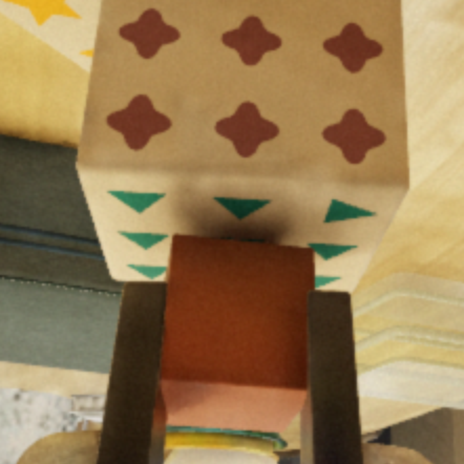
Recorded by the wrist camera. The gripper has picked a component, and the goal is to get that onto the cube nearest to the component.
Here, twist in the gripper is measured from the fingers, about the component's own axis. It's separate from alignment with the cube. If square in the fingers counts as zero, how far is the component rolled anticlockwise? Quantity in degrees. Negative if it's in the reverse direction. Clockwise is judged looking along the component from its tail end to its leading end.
-8.3
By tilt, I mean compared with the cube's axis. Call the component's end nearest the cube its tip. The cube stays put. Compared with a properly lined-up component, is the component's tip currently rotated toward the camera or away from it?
The tip is rotated 6.3° away from the camera.
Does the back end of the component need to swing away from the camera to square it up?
Yes
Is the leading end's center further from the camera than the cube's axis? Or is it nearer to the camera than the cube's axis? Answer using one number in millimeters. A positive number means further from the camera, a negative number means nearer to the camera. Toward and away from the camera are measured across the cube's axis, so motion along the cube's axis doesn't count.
-1.4
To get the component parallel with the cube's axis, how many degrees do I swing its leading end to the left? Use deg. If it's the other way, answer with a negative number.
-1.0
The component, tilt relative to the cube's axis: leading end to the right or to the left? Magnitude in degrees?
1.0° left
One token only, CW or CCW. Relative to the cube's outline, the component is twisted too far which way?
CW
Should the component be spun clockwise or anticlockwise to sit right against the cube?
anticlockwise
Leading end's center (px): (233, 271)
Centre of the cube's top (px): (237, 244)
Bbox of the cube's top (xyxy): [73, 170, 411, 296]
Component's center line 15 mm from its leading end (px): (230, 349)
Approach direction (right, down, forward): [0.04, -0.91, 0.42]
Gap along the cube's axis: 6.0 mm
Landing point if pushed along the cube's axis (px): (235, 241)
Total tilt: 6.4°
